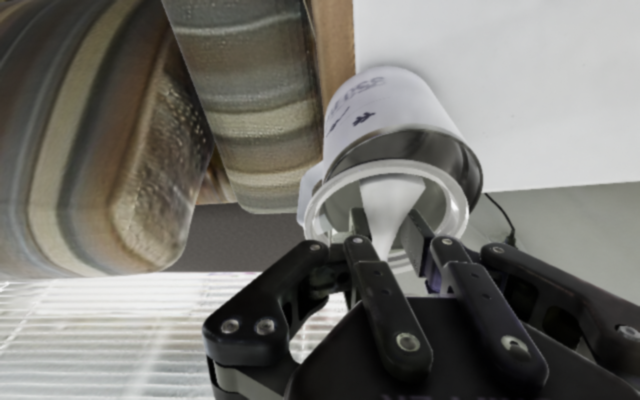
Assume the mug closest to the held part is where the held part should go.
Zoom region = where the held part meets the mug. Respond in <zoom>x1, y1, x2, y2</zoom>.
<zoom>190, 0, 560, 370</zoom>
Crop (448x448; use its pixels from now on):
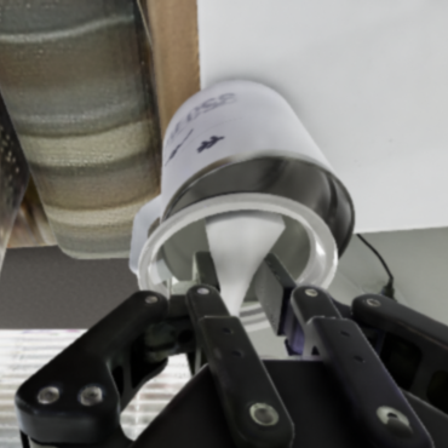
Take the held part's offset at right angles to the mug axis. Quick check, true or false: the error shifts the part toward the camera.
False
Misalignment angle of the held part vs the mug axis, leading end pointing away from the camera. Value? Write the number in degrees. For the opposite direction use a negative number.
-1
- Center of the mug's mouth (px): (253, 242)
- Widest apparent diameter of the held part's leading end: 178 px
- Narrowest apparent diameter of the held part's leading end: 121 px
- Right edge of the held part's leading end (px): (322, 244)
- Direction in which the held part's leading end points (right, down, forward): [0.02, -0.68, 0.73]
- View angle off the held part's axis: 47 degrees
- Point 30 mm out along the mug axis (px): (266, 291)
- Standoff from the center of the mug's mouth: 2.0 mm
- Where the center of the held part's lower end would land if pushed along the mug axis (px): (230, 259)
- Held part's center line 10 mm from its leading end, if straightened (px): (234, 277)
